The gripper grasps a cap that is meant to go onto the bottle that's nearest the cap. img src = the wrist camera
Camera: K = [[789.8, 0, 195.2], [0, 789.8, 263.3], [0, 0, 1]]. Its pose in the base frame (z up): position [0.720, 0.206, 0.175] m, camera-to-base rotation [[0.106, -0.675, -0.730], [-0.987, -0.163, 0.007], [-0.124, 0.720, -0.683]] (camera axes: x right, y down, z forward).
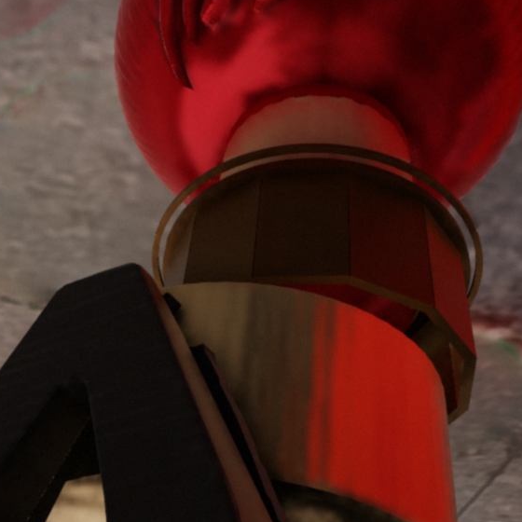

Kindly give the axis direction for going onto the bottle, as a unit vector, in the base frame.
[0.00, 0.00, -1.00]

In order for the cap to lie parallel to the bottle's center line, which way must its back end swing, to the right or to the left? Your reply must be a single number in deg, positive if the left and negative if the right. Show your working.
Leading end at (251, 394)
10 mm back along its center line: (243, 467)
If it were straight, that would be at (244, 464)
The difference has a component of 1.6 px to the left
At about 8.36 px/mm, that's 1.6 / 8.36 = 0.2 mm
Its back end leans asin(0.2 / 10) = 1° that way, so its leading end points to the right
=> -1

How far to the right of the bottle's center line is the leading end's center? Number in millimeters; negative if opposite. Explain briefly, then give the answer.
Leading end at (251, 394), bottle at (308, 383)
Gap along the axis ≈ 3.2 mm
Pushed straight on, it lands at (253, 374)
Its miss has a component of 56.1 px to the left
Scale that way ≈ 7.7 px/mm
Offset = 56.1 / 7.7 = 7.3 mm
=> -7.3

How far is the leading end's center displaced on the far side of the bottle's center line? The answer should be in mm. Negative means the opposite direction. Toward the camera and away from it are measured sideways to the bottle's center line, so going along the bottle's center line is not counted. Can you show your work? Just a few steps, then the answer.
Leading end at (251, 394), bottle at (308, 383)
Gap along the axis ≈ 3.2 mm
Pushed straight on, it lands at (253, 374)
Its miss has a component of 4.1 px nearer to the camera
Scale that way ≈ 4.49 px/mm
Offset = 4.1 / 4.49 = 0.9 mm
=> -0.9

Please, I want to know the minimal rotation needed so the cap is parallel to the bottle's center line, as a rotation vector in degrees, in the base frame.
[0, 4, 0]

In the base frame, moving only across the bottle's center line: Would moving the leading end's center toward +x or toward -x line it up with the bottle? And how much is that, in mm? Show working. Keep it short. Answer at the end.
Move to the right ≈ 7.3 mm, along [0.15, -0.99, 0.00]
Move further from the camera ≈ 0.9 mm, along [-0.99, -0.15, 0.00]
x: 7.3 × 0.15 + 0.9 × -0.99 = 0.2 mm
=> +x, 0.2 mm

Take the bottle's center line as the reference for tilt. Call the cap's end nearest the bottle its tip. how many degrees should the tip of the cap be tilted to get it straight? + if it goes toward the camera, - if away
-4°

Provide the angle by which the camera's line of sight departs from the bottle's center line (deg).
55°

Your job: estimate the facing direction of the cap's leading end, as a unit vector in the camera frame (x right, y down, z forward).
[0.14, -0.77, 0.62]

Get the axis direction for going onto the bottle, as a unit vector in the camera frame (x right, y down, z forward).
[0.12, -0.72, 0.68]
